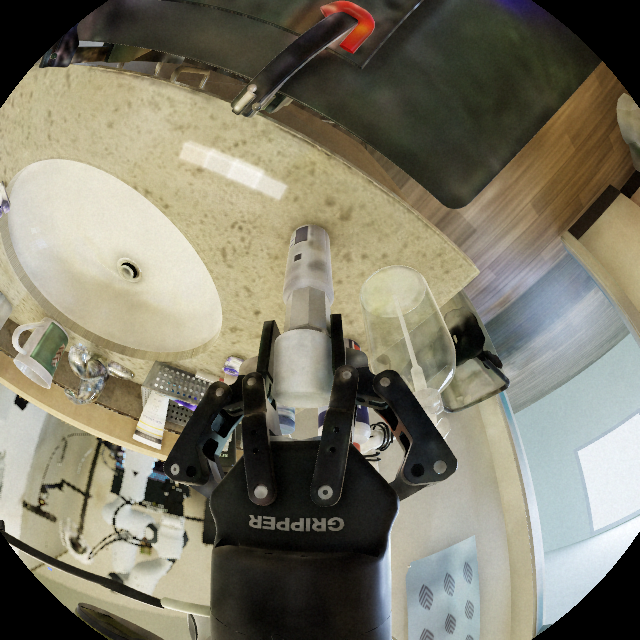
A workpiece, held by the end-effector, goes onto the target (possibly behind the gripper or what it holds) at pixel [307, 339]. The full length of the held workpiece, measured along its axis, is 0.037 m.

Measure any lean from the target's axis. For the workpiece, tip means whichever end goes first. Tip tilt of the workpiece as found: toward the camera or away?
As found, the tip is tilted 8° toward the camera.
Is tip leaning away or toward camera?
toward
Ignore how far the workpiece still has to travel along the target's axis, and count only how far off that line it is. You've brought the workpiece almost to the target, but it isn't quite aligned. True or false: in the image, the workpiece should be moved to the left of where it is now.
False
